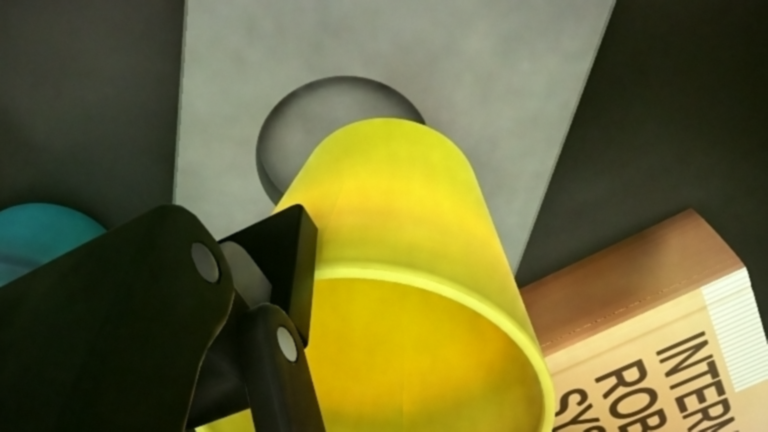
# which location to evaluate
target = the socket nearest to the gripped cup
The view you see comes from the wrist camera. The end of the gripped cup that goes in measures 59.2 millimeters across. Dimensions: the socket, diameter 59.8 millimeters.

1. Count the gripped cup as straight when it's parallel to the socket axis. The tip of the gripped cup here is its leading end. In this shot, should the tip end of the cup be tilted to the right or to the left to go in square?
It should be tilted to the left.
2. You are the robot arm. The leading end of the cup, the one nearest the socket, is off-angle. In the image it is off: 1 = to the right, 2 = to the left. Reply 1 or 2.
1
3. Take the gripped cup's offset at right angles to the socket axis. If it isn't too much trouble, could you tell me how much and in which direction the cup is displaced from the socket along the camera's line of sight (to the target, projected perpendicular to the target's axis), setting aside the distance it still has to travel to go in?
5 mm away from the camera
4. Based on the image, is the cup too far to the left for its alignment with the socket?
No
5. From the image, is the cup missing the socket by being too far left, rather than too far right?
No
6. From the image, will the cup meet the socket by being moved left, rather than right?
Yes
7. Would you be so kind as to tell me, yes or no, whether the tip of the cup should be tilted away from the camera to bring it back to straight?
Yes
